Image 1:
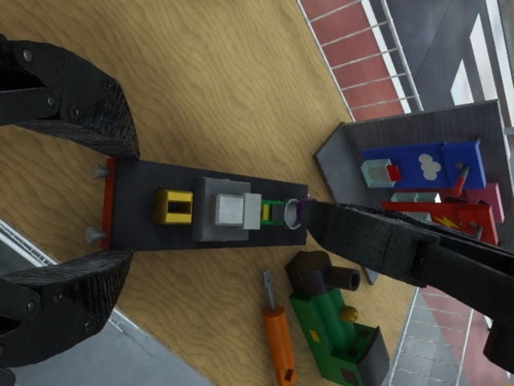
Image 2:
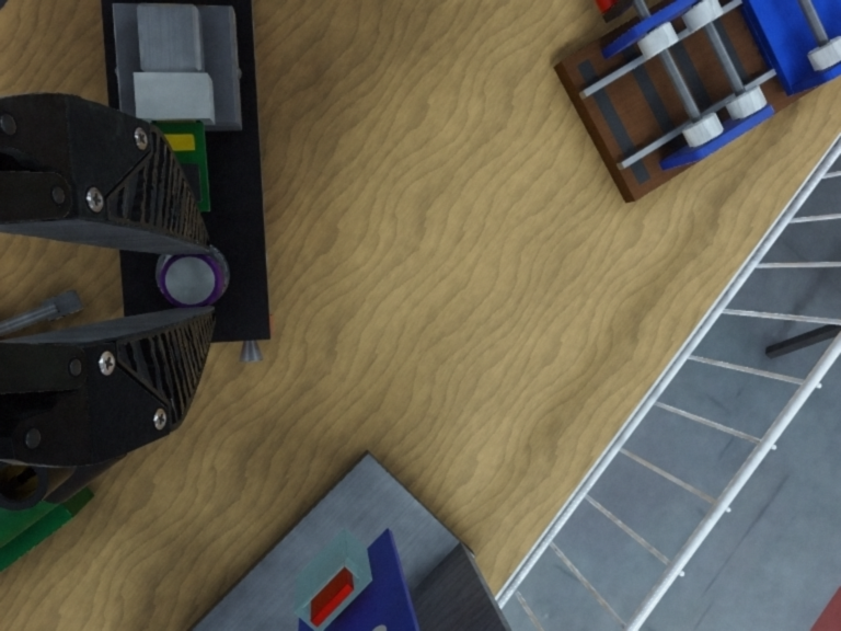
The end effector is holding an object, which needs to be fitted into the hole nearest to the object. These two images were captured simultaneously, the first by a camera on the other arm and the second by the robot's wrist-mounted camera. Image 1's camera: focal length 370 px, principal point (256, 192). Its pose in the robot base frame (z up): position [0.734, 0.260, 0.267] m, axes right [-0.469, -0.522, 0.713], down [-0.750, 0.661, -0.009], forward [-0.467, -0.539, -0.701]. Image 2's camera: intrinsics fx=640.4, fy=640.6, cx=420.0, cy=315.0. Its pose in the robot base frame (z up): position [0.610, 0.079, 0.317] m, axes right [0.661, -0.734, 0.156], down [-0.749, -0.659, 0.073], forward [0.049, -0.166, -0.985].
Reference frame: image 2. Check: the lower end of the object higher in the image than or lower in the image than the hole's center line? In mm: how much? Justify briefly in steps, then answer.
Leading end at (196, 280), hole at (191, 274)
Gap along the axis ≈ 6.8 mm
Pushed straight in, it lands at (199, 280)
Its miss has a component of 6.3 px down in the image
Scale that way ≈ 3.0 px/mm
Offset = 6.3 / 3.0 = 2.1 mm
Answer: Lower, 2.1 mm
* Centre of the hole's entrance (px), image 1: (294, 214)
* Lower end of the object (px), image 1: (303, 211)
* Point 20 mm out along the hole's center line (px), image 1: (316, 215)
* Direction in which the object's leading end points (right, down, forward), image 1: [-0.70, 0.02, 0.72]
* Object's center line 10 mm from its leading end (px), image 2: (190, 280)
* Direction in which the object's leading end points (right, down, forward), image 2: [-0.16, -0.05, 0.99]
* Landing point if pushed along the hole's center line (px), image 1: (296, 210)
